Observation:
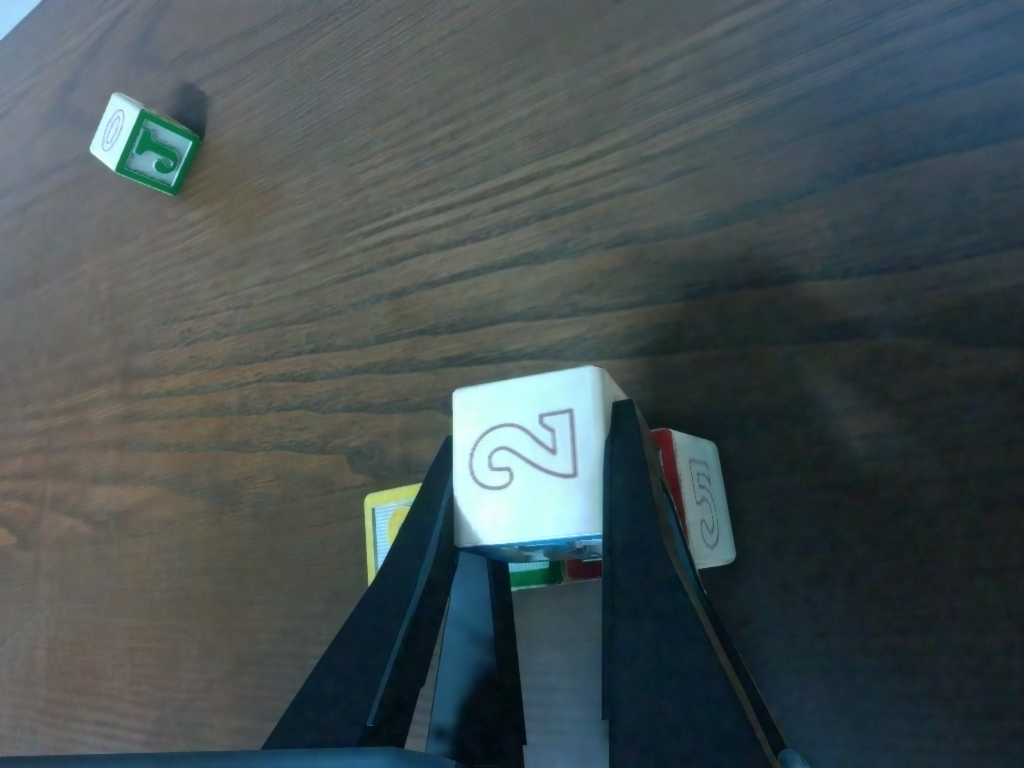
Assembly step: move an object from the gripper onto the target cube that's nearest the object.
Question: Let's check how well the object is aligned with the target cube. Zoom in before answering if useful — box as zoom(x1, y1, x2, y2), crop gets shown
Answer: zoom(390, 340, 790, 740)
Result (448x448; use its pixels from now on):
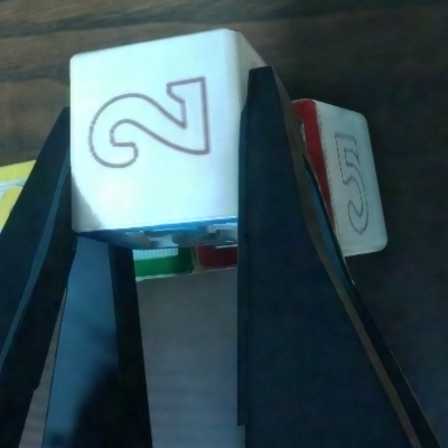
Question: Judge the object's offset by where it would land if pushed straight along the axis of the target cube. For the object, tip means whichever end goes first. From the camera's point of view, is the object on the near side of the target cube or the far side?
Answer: The far side.
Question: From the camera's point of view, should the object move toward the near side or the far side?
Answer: Toward the near side.
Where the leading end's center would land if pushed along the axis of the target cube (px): [231, 166]
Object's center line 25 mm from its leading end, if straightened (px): [135, 158]
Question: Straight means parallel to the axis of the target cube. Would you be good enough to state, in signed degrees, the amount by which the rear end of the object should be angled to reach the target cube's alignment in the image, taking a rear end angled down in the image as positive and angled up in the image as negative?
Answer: +9°
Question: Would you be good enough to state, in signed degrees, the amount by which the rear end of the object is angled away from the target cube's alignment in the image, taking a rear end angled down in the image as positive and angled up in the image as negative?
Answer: -9°
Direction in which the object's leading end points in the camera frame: [0.38, 0.31, 0.87]
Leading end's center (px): [207, 164]
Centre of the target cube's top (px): [255, 185]
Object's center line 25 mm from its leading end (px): [161, 135]
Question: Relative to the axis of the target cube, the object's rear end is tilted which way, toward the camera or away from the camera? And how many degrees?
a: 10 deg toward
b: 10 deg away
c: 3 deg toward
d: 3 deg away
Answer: a
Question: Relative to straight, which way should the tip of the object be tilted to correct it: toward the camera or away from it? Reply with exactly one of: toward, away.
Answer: toward
